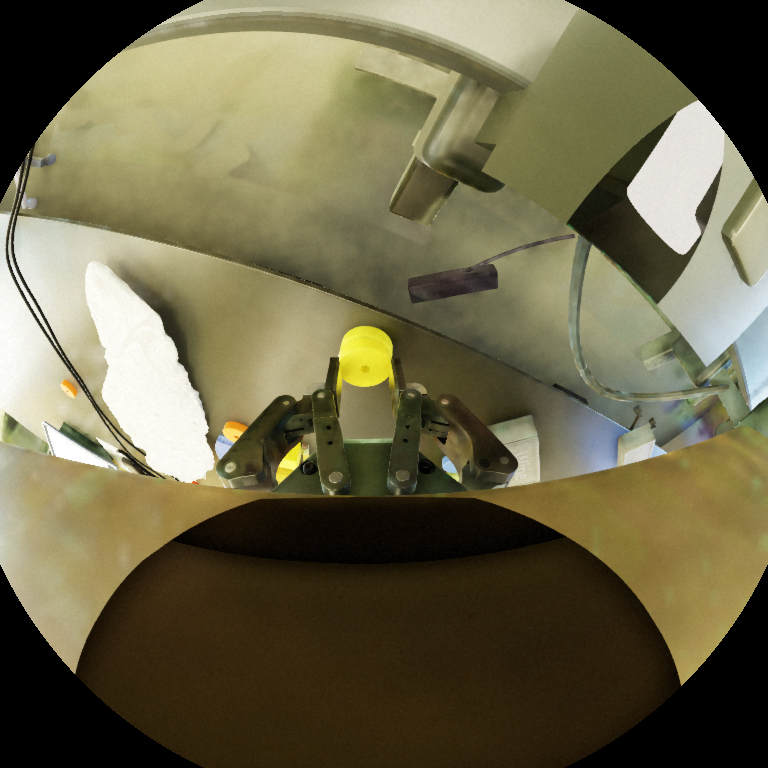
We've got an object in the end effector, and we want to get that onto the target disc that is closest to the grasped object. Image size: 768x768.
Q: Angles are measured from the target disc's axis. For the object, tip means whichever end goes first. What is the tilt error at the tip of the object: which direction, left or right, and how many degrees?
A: Left, 6.7°

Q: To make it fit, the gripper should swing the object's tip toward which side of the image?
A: Right
